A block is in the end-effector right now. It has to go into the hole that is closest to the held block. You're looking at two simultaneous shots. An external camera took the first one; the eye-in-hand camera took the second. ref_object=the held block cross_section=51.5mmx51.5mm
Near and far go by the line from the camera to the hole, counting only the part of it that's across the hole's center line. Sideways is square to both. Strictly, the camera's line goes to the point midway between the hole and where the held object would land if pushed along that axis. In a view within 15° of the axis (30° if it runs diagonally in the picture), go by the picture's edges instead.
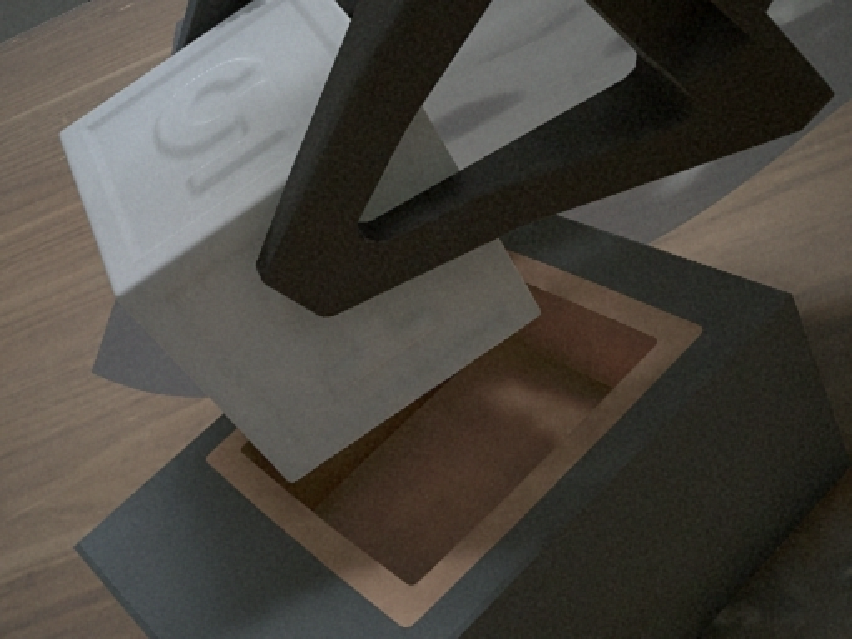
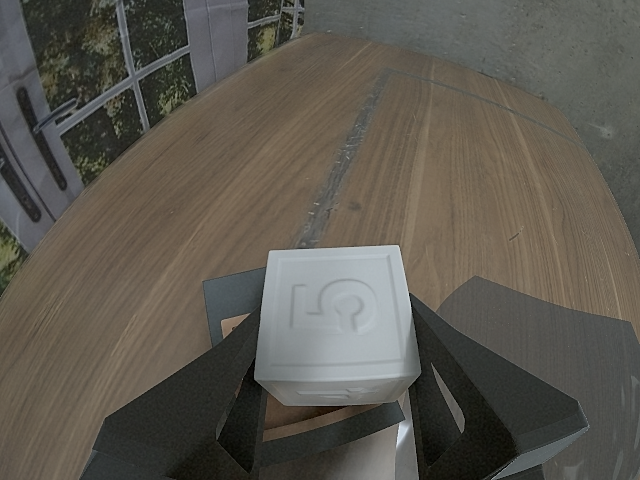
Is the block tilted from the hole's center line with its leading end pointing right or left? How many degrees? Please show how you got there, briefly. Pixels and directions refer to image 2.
Leading end at [338, 354]
50 mm back along its center line: [335, 307]
If it were straight, that would be at [356, 314]
The difference has a component of 20.0 px left
At about 2.98 px/mm, that's 20.0 / 2.98 = 6.7 mm
Its rear end leans asin(6.7 / 50) = 8° that way, so its leading end points right
Answer: right, 8 deg
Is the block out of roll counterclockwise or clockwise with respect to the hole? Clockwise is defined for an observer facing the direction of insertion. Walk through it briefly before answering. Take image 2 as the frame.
Across its leading end, its midline runs from [285, 355] to [390, 351]
Matched to the hole, that would run from [287, 371] to [386, 336]
So it's rolled about 18° clockwise
Answer: clockwise
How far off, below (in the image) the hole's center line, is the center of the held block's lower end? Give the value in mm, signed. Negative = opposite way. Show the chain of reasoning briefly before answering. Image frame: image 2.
Leading end at [338, 354], hole at [297, 364]
Gap along the axis ≈ 9.0 mm
Pushed straight in, it lands at [336, 359]
Its miss has a component of 5.4 px up in the image
Scale that way ≈ 1.87 px/mm
Offset = 5.4 / 1.87 = 2.9 mm
Answer: -2.9
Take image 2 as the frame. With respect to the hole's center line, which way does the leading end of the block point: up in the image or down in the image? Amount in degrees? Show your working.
Leading end at [338, 354]
50 mm back along its center line: [335, 307]
If it were straight, that would be at [356, 314]
The difference has a component of 7.7 px up in the image
At about 2.73 px/mm, that's 7.7 / 2.73 = 2.8 mm
Its rear end leans asin(2.8 / 50) = 3° that way, so its leading end points down in the image
Answer: down, 3 deg
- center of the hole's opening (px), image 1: [436, 398]
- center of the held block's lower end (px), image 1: [366, 316]
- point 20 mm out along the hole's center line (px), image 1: [385, 316]
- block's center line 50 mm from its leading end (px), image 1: [221, 120]
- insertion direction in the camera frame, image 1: [0.42, 0.71, 0.57]
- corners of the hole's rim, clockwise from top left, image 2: [230, 326], [332, 301], [370, 398], [256, 432]
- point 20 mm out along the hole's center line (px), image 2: [297, 353]
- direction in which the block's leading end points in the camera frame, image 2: [0.07, 0.65, 0.75]
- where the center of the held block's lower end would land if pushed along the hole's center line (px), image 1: [388, 351]
